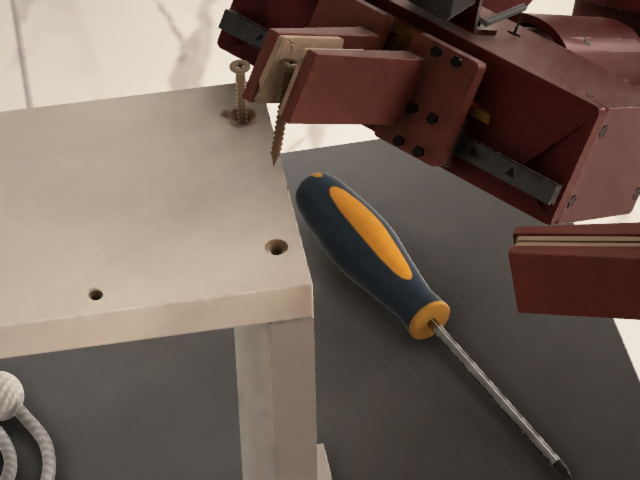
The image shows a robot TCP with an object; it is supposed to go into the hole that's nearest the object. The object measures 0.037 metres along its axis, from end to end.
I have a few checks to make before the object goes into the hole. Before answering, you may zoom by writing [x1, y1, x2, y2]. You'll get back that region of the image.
[140, 80, 350, 290]
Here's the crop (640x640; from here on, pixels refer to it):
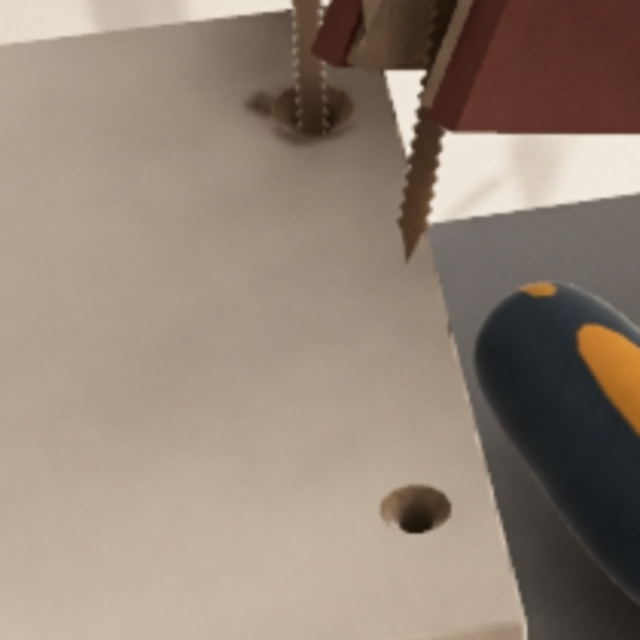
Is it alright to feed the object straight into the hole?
No. Swing the object's tail end 10° left and 12° towards the camera, pivoting on its leading end. Shift the object 1 mm away from the camera. Then guide it straight in.
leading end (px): (406, 263)
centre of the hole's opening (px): (415, 509)
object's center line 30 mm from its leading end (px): (450, 5)
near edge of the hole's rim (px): (416, 530)
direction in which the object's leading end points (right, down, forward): [-0.16, 0.86, 0.49]
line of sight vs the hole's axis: 48°
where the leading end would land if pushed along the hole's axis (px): (416, 512)
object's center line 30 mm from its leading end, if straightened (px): (397, 36)
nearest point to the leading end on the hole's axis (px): (405, 260)
